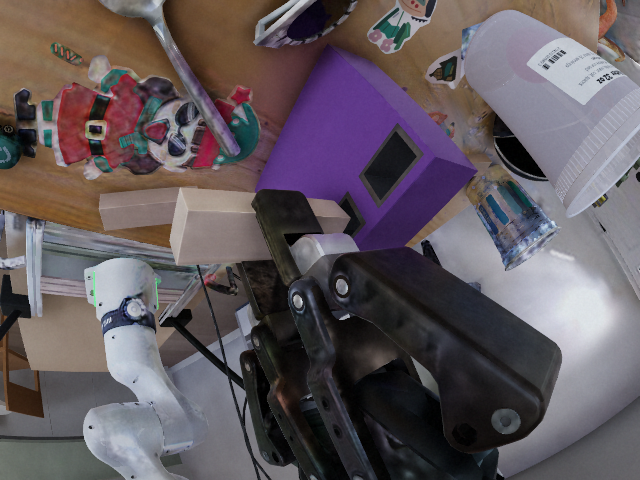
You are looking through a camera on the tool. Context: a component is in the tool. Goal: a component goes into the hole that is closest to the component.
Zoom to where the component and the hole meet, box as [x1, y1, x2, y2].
[130, 120, 400, 390]
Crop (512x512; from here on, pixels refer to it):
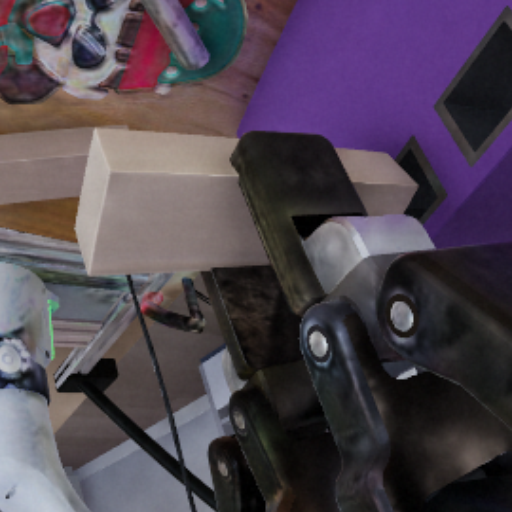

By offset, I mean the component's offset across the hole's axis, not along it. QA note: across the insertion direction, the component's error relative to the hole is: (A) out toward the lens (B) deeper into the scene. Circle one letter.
A

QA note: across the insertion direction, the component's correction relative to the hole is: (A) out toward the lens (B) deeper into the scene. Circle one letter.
B

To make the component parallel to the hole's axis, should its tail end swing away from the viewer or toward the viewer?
Away

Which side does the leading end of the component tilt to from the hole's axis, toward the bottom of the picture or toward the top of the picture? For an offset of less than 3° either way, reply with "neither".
neither

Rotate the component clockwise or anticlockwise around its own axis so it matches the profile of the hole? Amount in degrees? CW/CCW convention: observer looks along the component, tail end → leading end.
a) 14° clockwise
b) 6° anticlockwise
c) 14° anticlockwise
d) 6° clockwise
a

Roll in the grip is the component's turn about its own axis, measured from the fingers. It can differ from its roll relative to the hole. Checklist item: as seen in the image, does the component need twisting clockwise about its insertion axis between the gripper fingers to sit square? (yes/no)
Yes

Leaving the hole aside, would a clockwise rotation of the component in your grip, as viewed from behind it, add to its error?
No

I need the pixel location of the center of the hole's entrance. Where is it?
x=398, y=204

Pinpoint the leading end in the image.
x=381, y=207

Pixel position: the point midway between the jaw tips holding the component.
x=250, y=186

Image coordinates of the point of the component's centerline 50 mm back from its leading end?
x=205, y=204

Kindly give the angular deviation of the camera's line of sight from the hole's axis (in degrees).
51°

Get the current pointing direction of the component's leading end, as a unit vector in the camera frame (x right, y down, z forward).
[0.76, -0.01, 0.66]

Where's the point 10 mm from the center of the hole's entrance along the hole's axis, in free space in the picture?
x=368, y=204

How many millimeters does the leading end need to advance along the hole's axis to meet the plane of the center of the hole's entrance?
6.9 mm

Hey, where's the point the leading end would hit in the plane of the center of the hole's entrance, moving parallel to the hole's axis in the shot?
x=402, y=207

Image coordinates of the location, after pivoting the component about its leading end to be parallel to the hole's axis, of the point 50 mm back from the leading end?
x=196, y=210

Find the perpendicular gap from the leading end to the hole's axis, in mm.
2.0 mm
